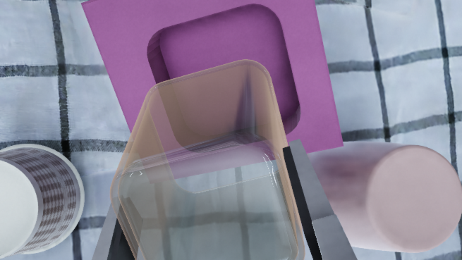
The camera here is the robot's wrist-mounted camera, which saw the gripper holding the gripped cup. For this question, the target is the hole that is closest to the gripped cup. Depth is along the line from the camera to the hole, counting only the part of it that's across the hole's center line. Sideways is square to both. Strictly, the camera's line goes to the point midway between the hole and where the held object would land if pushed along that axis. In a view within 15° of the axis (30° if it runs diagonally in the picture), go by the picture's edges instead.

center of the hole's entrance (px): (224, 84)
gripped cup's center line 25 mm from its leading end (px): (216, 150)
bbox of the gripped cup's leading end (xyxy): [137, 52, 294, 199]
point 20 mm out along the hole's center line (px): (218, 96)
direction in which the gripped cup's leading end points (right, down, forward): [0.02, -0.39, 0.92]
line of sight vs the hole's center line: 18°
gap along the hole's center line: 12.3 mm
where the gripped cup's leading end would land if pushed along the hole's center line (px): (221, 122)

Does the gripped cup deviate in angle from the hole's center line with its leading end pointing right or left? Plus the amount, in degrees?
6° left

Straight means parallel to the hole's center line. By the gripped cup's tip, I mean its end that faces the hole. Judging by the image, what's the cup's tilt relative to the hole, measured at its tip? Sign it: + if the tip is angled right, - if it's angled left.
-6°

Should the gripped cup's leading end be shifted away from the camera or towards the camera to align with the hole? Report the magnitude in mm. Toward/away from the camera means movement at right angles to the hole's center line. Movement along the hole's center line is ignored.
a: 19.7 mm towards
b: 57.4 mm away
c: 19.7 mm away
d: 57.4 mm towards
a

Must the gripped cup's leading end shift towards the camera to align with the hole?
yes

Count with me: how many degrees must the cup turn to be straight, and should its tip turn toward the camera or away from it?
4 degrees, toward the camera.

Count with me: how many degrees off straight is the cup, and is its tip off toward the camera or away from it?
4 degrees, away from the camera.
